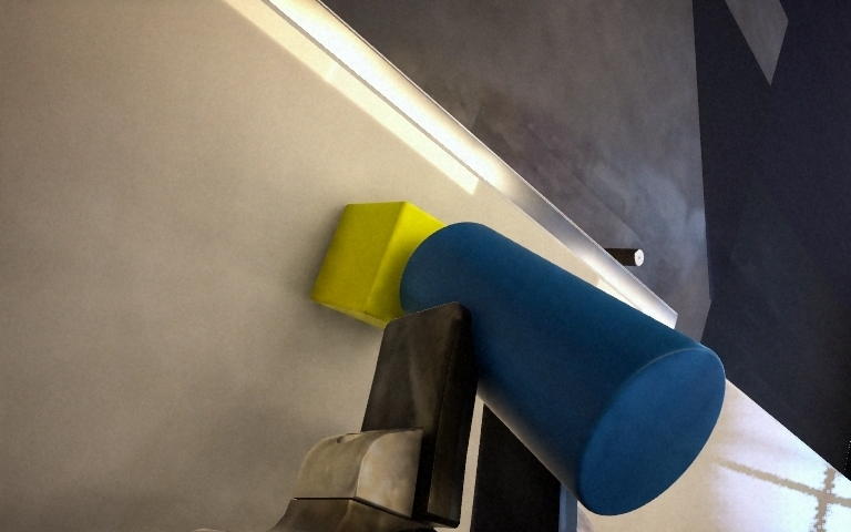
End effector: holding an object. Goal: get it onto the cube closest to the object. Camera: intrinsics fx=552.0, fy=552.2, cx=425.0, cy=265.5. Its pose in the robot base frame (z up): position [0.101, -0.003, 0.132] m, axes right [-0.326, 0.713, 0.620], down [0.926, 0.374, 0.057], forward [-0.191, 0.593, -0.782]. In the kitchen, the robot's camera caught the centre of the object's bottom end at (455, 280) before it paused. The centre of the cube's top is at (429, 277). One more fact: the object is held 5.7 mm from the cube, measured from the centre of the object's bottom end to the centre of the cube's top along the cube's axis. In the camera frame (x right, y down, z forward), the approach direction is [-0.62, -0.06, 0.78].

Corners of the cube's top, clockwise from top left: (405, 198), (484, 246), (450, 349), (363, 313)
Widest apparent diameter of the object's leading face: 126 px
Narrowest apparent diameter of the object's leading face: 98 px
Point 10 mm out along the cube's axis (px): (456, 280)
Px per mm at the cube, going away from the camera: 3.2
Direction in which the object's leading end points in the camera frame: [-0.45, -0.37, 0.81]
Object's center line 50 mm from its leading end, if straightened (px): (653, 304)
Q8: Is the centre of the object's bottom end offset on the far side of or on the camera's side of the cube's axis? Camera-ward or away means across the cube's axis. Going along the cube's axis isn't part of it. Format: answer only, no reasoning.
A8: Far side
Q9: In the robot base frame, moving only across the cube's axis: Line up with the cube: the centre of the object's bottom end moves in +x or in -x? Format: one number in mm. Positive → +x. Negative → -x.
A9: +0.8
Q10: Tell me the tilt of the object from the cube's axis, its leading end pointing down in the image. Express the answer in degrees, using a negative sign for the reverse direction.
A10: -19
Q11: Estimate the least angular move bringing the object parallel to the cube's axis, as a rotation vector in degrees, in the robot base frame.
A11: [-1, -20, 0]
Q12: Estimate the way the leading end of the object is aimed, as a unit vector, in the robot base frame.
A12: [-0.35, 0.02, -0.94]
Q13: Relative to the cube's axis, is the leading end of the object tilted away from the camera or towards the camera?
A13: Away
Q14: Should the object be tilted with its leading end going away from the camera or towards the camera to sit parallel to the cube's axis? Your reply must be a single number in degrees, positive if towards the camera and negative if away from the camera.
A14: +7
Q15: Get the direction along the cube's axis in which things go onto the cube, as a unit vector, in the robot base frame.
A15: [0.00, 0.00, -1.00]
